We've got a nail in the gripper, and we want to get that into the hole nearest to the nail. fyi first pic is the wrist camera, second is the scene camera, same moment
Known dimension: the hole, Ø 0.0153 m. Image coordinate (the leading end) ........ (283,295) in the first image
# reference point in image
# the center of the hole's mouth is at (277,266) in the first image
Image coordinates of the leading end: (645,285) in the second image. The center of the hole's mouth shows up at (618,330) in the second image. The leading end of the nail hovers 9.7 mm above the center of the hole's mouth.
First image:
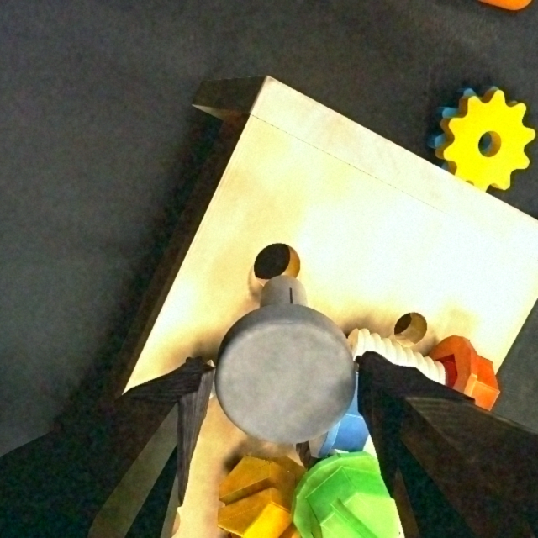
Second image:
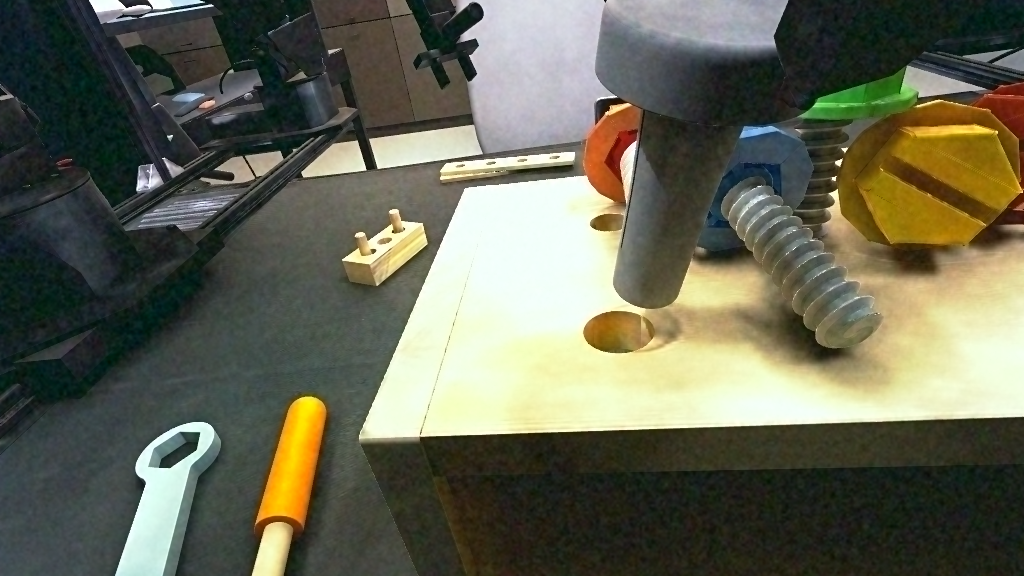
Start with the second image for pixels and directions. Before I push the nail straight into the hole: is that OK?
Not yet. Swing the nail's tail end 11 deg left and 11 deg away from the camera, pivoting on its leading end. Shift the nail 6 mm left and 3 mm towards the camera. Then guide it straight in.
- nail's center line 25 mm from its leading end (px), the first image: (284,330)
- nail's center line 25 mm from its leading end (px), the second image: (672,187)
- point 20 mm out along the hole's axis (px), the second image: (614,251)
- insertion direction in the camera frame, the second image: [0.14, 0.84, 0.53]
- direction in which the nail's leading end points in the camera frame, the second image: [-0.01, 0.71, 0.71]
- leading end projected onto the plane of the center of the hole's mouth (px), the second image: (645,322)
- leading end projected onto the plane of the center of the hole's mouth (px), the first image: (275,286)
